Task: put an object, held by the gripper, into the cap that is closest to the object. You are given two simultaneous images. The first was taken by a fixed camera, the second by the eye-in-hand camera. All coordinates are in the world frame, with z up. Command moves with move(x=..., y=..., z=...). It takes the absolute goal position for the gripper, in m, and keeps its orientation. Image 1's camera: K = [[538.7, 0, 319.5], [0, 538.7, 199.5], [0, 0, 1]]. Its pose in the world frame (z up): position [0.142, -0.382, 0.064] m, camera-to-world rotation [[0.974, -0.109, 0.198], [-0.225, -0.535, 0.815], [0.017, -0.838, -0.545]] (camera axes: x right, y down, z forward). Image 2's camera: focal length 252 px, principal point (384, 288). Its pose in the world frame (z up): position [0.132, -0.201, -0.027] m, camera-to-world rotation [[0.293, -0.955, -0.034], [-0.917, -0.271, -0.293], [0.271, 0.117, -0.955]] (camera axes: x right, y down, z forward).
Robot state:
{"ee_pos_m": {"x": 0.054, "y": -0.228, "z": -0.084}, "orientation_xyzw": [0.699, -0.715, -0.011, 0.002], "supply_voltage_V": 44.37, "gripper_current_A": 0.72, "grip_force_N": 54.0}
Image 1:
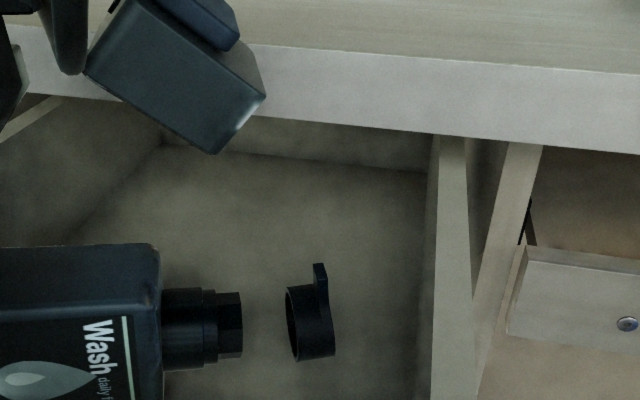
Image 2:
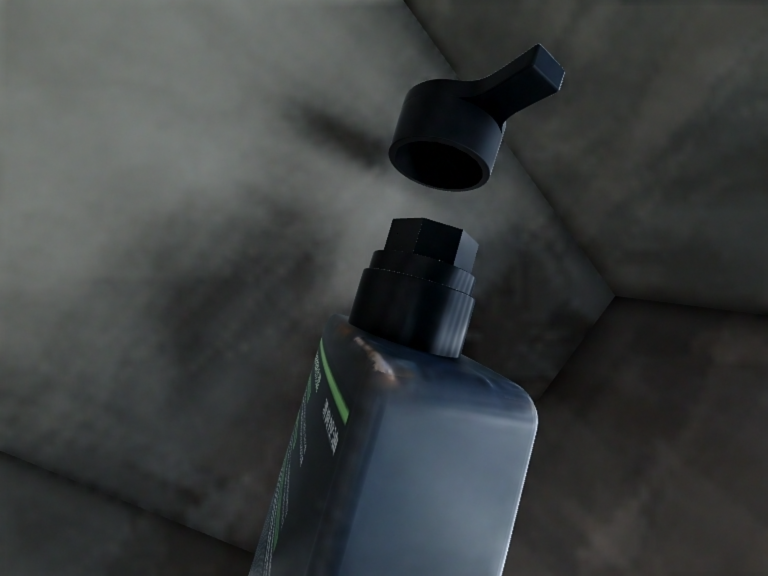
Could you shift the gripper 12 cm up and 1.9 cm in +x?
move(x=0.073, y=-0.228, z=0.036)
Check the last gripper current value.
0.72 A
